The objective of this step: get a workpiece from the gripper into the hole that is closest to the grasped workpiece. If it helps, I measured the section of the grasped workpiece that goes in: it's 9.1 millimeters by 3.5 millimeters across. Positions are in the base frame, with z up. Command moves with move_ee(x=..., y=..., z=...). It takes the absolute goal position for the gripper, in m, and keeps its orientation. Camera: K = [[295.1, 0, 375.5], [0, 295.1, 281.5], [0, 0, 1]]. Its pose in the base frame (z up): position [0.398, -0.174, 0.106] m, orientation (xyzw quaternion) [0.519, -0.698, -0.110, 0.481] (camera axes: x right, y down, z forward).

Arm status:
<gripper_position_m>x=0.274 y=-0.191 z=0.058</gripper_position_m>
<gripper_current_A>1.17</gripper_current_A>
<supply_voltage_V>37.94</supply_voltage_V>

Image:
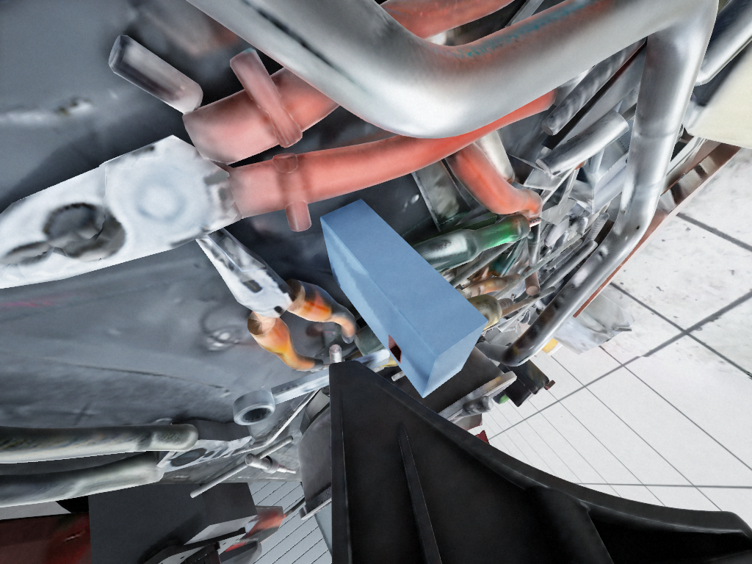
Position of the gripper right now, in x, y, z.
x=0.274 y=-0.191 z=0.058
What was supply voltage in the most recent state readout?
37.94 V
